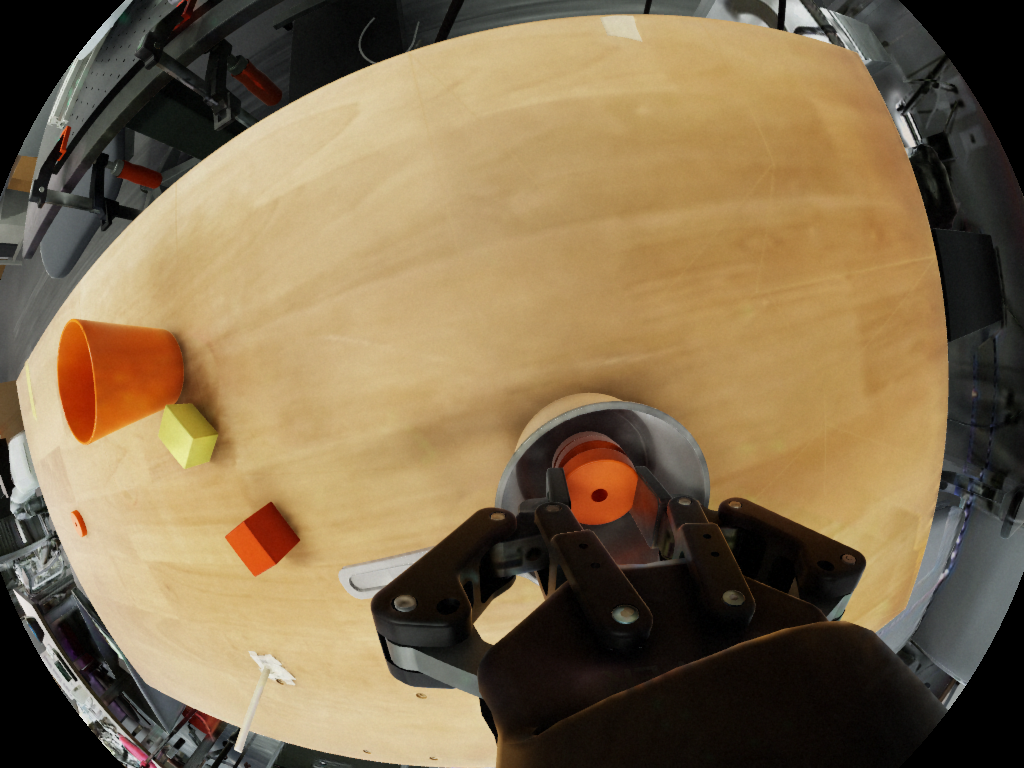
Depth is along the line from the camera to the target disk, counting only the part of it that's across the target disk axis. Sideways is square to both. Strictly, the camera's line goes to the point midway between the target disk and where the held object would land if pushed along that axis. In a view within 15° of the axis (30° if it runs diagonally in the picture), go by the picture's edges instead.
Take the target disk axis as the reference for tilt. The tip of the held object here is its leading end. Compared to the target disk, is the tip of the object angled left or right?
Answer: Right.
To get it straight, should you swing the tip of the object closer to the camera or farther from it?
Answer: farther
